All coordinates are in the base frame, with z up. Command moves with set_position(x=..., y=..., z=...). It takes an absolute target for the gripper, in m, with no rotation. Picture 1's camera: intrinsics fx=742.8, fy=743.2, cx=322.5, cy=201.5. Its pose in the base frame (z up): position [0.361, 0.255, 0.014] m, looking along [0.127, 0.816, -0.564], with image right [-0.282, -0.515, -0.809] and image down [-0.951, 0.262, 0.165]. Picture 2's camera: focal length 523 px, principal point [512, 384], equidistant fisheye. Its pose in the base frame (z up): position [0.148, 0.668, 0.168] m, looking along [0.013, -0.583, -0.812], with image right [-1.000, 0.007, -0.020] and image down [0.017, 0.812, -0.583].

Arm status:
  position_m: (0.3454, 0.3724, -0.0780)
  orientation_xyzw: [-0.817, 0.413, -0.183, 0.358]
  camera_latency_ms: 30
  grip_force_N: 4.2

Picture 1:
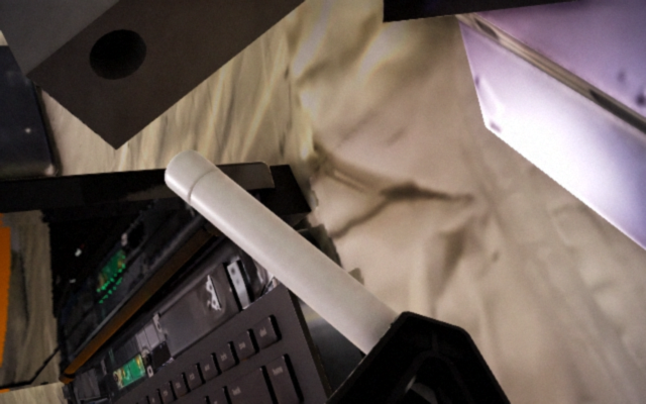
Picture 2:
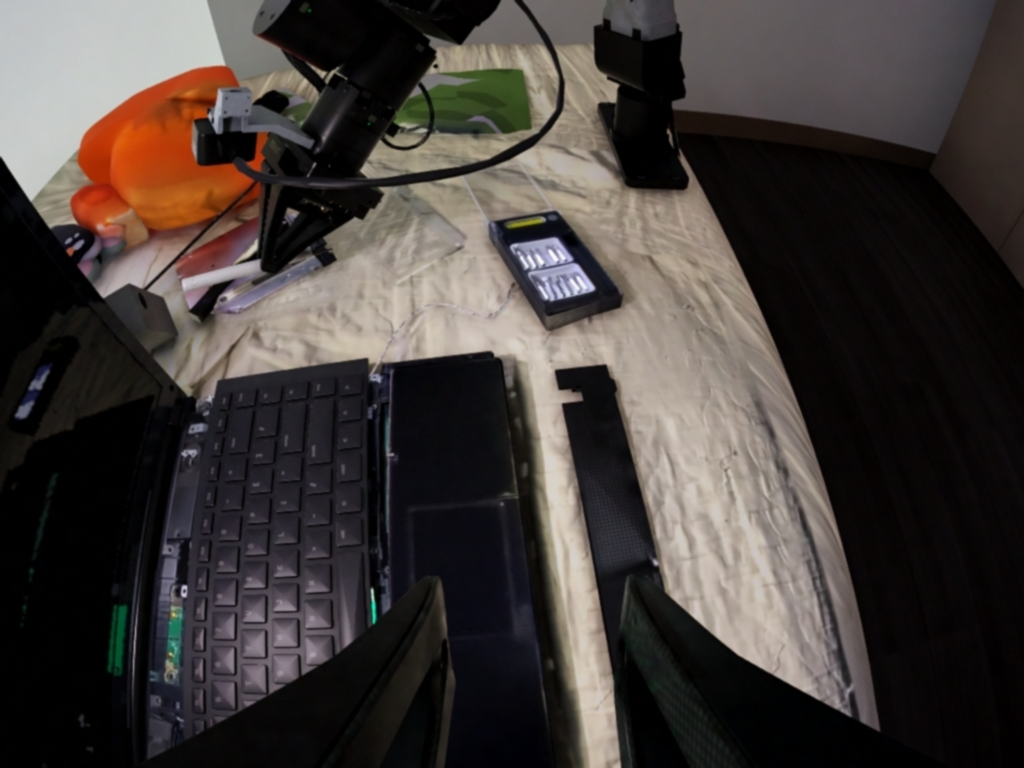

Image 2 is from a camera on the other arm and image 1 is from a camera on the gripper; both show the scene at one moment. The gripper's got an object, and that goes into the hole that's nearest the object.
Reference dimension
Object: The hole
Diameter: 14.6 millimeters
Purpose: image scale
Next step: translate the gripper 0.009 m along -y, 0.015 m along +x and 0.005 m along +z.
set_position(x=0.3604, y=0.3634, z=-0.0730)
